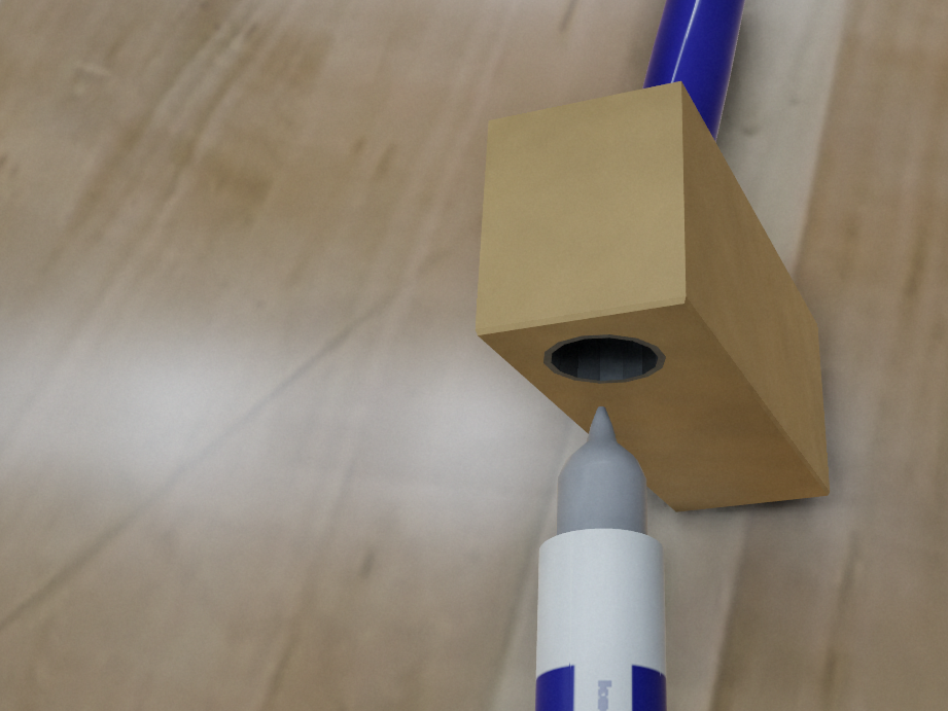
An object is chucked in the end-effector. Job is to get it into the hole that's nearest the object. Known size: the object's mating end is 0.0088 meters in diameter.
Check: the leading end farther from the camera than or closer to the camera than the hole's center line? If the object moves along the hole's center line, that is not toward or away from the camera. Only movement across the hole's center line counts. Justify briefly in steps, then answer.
Leading end at [601, 408], hole at [604, 359]
Gap along the axis ≈ 3.8 mm
Pushed straight in, it lands at [602, 373]
Its miss has a component of 13.1 px farther from the camera
Scale that way ≈ 3.89 px/mm
Offset = 13.1 / 3.89 = 3.4 mm
Answer: Farther
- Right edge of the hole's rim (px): [658, 360]
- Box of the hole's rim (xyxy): [551, 338, 657, 380]
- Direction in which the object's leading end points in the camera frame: [-0.02, -0.84, 0.55]
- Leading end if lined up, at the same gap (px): [604, 395]
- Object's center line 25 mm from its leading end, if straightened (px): [598, 664]
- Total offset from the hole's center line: 3.4 mm
